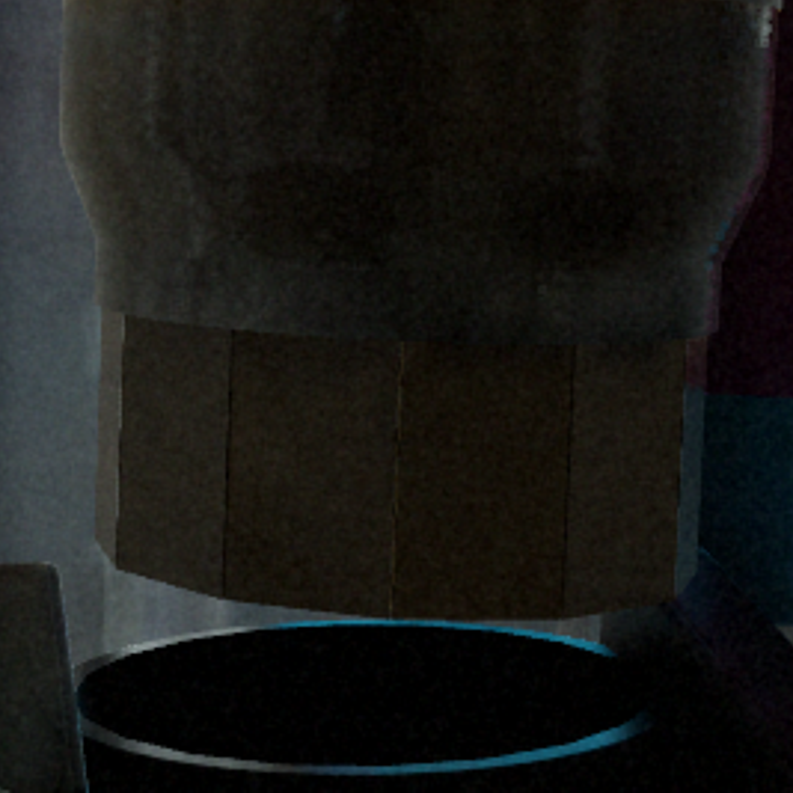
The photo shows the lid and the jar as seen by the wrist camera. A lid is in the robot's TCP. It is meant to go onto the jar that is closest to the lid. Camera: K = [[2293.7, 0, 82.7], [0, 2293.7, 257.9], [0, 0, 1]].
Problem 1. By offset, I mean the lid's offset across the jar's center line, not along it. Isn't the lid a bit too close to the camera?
No
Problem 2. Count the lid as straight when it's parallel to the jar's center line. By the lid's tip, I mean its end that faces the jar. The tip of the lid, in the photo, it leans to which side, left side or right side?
left
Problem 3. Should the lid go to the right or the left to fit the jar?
It should go to the right.
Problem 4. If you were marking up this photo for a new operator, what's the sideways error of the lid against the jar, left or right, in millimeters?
Left, 1.9 mm
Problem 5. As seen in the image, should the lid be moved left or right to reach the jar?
Right
